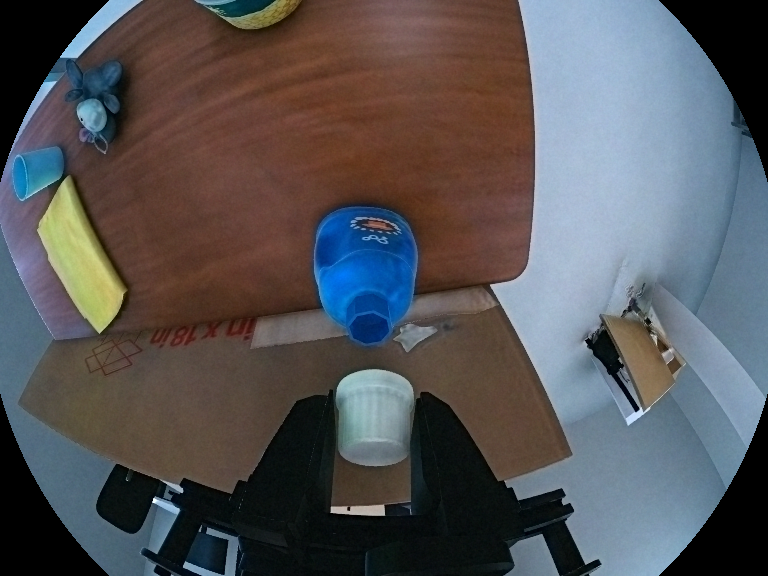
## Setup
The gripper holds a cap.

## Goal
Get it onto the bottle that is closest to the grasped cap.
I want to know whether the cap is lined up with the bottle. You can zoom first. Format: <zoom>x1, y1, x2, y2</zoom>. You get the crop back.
<zoom>260, 240, 500, 480</zoom>
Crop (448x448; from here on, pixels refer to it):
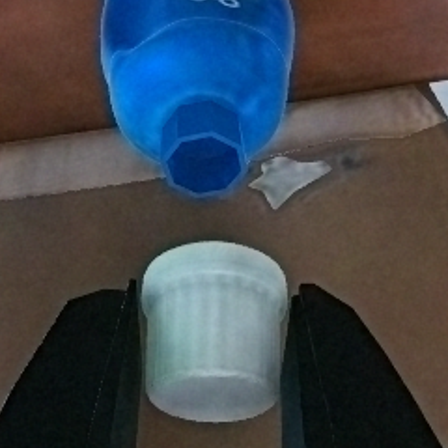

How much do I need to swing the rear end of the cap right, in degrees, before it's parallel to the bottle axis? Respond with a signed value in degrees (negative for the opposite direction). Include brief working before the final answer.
Leading end at (214, 283)
20 mm back along its center line: (213, 381)
If it were straight, that would be at (221, 381)
The difference has a component of 7.9 px left
At about 6.33 px/mm, that's 7.9 / 6.33 = 1.2 mm
Its rear end leans asin(1.2 / 20) = 3° that way, so its leading end points right
Answer: 3

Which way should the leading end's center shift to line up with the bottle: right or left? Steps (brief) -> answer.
Leading end at (214, 283), bottle at (204, 166)
Gap along the axis ≈ 34.2 mm
Pushed straight on, it lands at (207, 164)
Its miss has a component of 3.5 px right
Scale that way ≈ 4.31 px/mm
Offset = 3.5 / 4.31 = 0.8 mm
Answer: Left

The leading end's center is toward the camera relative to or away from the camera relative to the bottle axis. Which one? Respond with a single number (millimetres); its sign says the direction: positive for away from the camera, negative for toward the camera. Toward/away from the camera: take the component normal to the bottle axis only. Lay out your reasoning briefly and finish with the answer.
Leading end at (214, 283), bottle at (204, 166)
Gap along the axis ≈ 34.2 mm
Pushed straight on, it lands at (207, 164)
Its miss has a component of 1.8 px toward the camera
Scale that way ≈ 3.27 px/mm
Offset = 1.8 / 3.27 = 0.6 mm
Answer: -0.6
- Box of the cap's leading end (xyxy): [144, 238, 285, 320]
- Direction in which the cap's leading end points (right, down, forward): [-0.01, -0.53, 0.85]
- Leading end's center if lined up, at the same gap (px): (210, 285)
